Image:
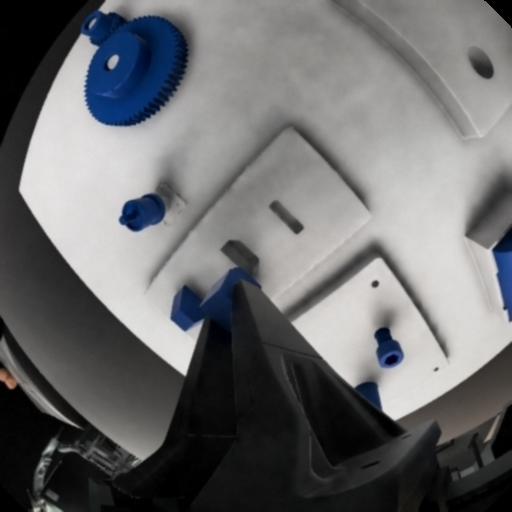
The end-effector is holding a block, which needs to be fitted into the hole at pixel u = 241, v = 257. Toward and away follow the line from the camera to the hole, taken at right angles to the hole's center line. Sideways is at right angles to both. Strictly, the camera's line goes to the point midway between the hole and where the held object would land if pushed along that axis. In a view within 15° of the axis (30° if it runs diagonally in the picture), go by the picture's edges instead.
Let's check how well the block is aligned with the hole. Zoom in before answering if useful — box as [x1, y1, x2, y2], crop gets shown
[200, 220, 340, 360]
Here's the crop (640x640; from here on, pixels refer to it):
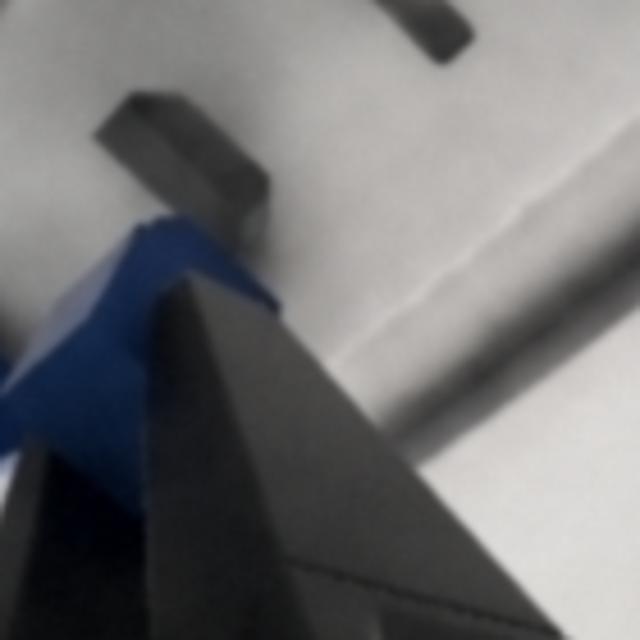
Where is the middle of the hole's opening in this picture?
(191, 169)
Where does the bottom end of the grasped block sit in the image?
(207, 285)
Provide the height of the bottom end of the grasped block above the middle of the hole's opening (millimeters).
4.7
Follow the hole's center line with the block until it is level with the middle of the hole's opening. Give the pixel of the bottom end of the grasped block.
(217, 263)
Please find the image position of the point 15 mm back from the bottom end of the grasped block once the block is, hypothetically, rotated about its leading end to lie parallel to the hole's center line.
(169, 368)
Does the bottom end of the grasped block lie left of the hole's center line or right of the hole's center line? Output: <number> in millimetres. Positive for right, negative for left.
6.6
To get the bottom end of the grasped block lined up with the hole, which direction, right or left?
Left
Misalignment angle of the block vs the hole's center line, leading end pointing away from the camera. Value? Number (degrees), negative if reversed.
-1
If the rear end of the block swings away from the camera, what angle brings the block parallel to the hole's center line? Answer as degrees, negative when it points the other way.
-1
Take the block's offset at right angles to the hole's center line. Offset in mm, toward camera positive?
-7.9 mm
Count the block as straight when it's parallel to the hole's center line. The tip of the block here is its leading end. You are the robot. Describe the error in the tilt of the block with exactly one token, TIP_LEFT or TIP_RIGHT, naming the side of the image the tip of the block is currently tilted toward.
TIP_LEFT
